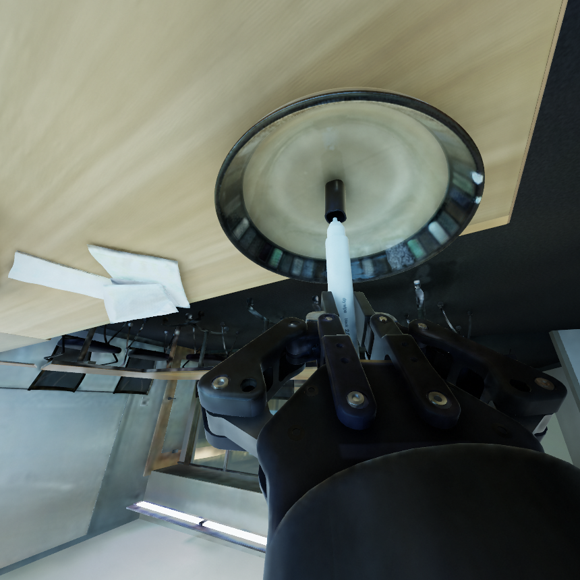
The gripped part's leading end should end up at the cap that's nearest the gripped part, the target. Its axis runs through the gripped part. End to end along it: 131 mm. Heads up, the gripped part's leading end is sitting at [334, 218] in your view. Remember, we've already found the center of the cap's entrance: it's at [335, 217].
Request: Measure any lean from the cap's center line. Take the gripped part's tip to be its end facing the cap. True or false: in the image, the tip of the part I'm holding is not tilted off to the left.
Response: False

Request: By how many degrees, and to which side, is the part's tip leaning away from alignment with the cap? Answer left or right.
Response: 2 degrees, left

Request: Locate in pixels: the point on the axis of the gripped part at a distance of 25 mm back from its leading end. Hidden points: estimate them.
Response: [336, 242]

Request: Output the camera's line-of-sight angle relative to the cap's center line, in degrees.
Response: 49

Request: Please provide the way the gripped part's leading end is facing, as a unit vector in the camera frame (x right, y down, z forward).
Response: [-0.01, -0.90, 0.43]

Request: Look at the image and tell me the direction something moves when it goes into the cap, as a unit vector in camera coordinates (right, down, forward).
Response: [0.03, -0.91, 0.41]

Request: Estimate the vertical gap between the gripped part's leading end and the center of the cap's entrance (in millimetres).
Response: 2.4

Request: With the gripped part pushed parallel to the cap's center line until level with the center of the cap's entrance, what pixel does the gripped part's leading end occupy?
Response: [334, 215]

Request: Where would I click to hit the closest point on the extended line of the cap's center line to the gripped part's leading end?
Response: [335, 219]
